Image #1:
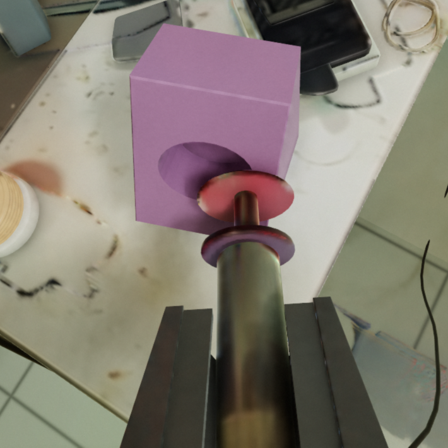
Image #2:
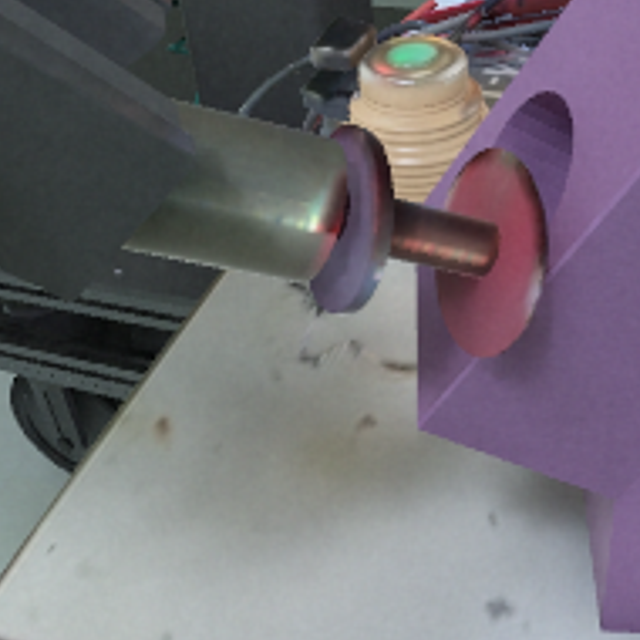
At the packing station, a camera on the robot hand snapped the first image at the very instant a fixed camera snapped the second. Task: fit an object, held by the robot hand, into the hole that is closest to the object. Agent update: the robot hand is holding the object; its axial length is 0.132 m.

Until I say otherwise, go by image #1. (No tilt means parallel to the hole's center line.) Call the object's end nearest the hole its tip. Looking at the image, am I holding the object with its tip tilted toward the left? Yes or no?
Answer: Yes
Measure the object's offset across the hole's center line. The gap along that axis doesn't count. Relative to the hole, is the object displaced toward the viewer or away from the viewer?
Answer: Away from the viewer
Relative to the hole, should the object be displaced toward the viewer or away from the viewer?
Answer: Toward the viewer
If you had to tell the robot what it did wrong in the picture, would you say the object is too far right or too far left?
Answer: I'd say it's too far right.
